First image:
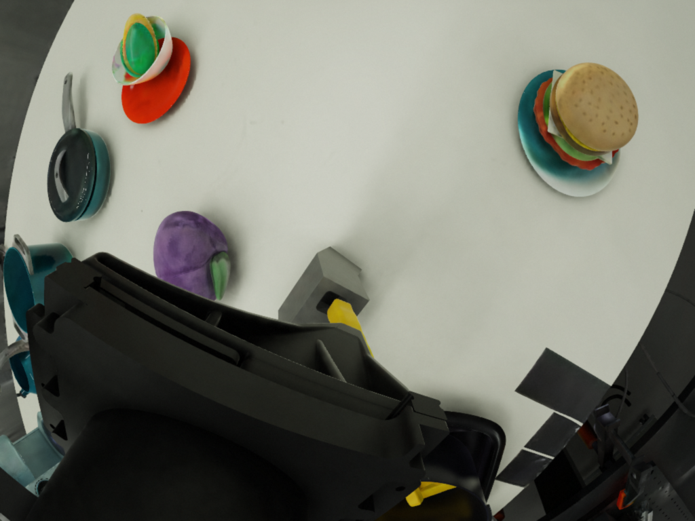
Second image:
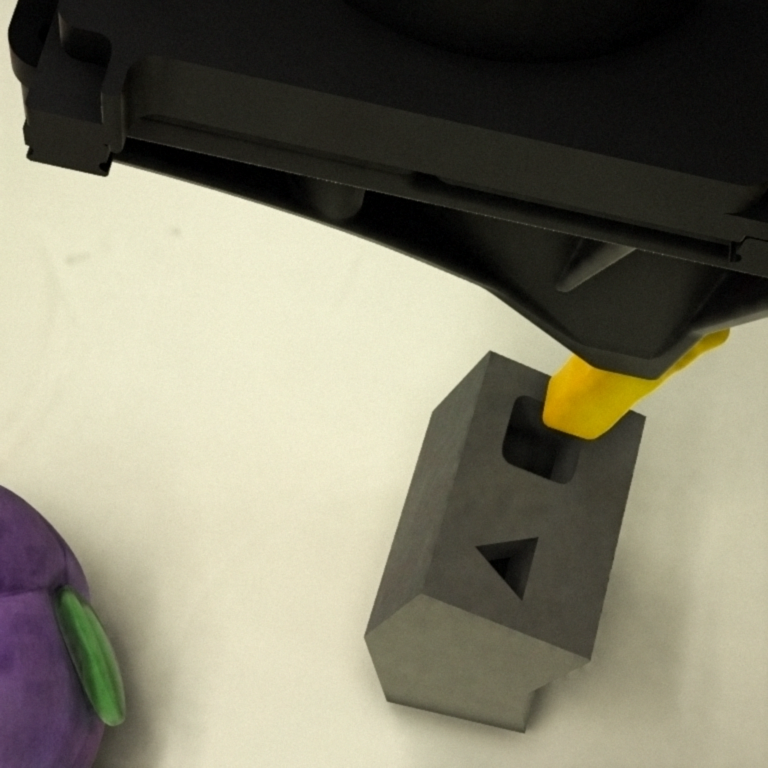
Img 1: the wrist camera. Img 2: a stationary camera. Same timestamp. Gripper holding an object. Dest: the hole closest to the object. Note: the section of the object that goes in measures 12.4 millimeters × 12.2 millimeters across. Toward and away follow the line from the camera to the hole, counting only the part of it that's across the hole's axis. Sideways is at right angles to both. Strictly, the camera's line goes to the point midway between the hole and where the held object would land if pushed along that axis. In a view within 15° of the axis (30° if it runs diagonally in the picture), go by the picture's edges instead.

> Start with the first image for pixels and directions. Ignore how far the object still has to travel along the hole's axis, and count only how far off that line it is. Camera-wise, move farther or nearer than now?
Farther

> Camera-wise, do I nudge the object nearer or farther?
farther

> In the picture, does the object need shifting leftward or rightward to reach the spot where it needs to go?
It needs shifting leftward.

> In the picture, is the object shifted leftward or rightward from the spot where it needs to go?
It's shifted rightward.

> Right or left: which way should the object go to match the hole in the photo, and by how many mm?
Left, 3.6 mm

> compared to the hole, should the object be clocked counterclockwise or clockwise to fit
clockwise

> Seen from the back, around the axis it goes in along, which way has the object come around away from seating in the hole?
Counterclockwise

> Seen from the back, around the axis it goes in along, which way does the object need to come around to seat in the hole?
Clockwise
